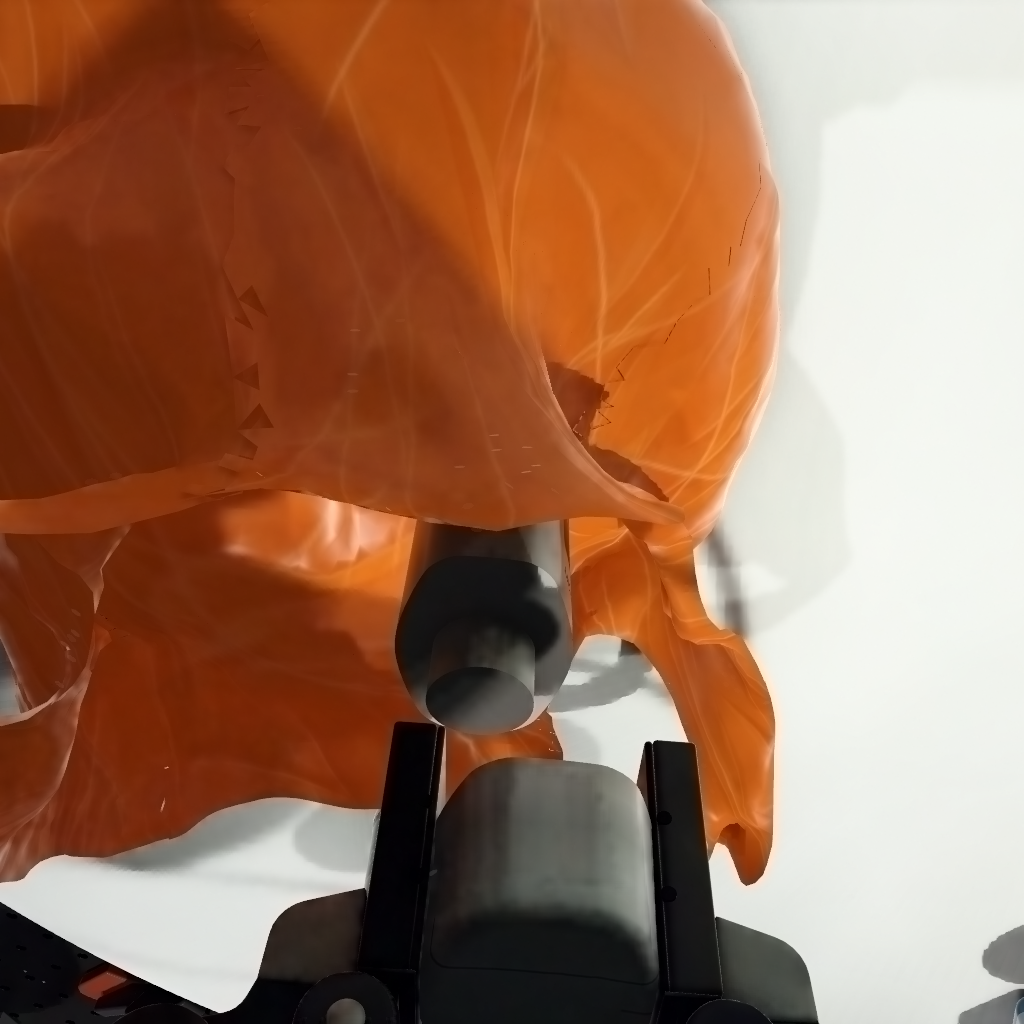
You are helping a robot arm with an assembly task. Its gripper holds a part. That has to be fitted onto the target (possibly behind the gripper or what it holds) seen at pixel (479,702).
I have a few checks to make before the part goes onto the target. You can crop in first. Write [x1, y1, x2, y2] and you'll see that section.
[210, 394, 840, 1024]
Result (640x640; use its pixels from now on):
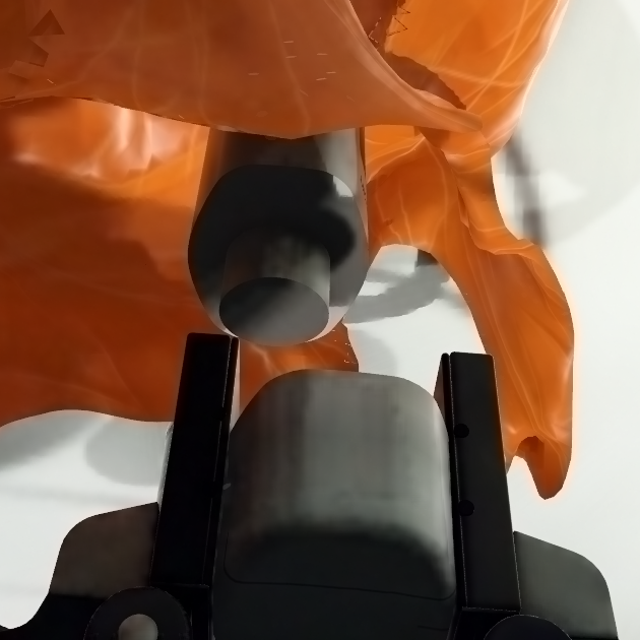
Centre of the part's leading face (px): (335, 469)
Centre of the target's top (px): (273, 313)
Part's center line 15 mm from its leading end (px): (332, 576)
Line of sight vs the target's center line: 51°
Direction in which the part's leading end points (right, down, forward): [0.05, -0.65, 0.76]
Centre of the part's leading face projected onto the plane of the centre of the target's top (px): (338, 287)
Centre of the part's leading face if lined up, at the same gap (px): (260, 494)
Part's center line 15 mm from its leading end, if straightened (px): (333, 576)
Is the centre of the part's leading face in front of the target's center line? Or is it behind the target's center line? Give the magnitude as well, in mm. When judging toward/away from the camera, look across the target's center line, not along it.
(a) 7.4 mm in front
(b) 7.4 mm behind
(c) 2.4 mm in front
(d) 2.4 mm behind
a
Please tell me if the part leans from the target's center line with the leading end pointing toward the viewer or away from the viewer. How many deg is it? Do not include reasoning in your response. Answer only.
0°
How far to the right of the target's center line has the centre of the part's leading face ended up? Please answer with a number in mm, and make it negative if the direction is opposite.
10.3
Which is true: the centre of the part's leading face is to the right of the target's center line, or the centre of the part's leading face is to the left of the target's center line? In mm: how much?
Right, 10.3 mm
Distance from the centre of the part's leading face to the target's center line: 12.7 mm
